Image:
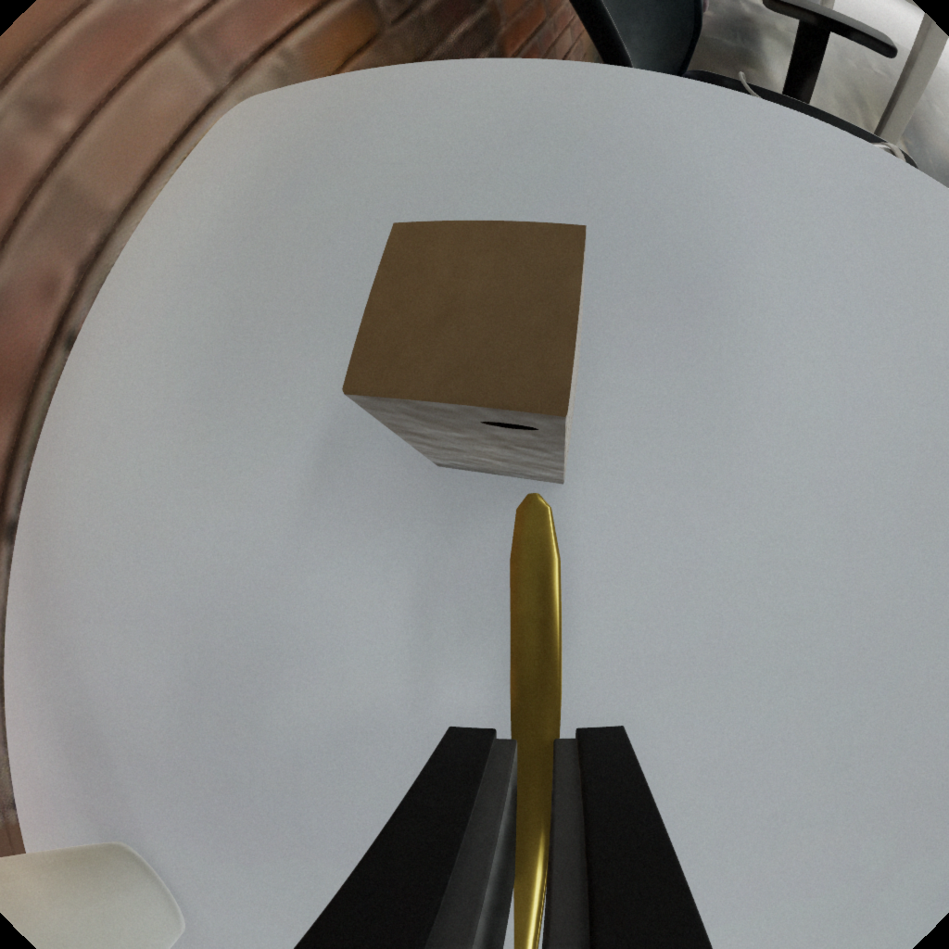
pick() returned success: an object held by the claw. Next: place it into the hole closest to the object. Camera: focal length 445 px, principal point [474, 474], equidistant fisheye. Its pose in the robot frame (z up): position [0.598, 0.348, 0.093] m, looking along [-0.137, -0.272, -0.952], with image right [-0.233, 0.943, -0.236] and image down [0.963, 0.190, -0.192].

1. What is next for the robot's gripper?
Swing the object's back end 11 degrees left and 2 degrees to the far side, pivoting on its leading end. Move the object 4.5 mm left and 5.7 mm to the near side. Then push it straight in.

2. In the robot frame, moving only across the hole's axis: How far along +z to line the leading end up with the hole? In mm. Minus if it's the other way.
6.3

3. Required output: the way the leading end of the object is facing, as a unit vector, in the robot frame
[-0.97, -0.25, -0.01]

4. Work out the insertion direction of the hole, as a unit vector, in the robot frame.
[-1.00, -0.06, 0.00]

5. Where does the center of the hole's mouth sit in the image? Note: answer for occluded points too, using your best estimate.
[509, 426]

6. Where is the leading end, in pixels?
[533, 493]

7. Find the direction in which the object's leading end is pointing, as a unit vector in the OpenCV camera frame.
[-0.01, -0.98, 0.21]

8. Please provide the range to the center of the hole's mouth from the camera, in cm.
5.7 cm

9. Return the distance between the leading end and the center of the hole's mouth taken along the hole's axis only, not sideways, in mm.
7.4 mm

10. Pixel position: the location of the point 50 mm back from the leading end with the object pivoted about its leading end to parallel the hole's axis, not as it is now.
[470, 817]

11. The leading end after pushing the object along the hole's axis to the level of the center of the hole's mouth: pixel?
[541, 442]

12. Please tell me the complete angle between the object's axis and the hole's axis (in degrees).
11 degrees
